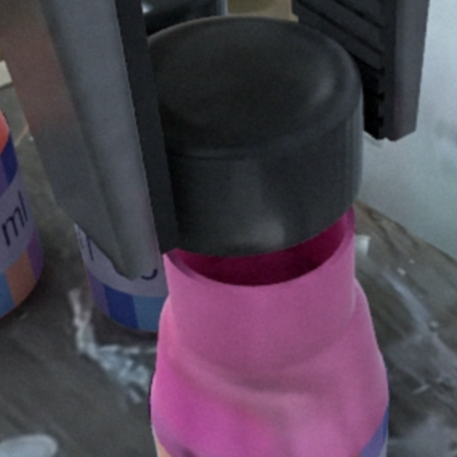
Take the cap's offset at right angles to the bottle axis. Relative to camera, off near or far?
Far
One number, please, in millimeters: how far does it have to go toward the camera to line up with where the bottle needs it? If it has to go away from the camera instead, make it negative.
+6.8 mm
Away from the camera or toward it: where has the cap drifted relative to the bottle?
Away from it
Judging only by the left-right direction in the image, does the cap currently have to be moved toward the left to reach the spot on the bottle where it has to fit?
No
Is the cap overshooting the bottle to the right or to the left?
left
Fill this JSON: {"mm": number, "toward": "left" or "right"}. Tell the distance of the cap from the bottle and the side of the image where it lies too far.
{"mm": 1.7, "toward": "left"}
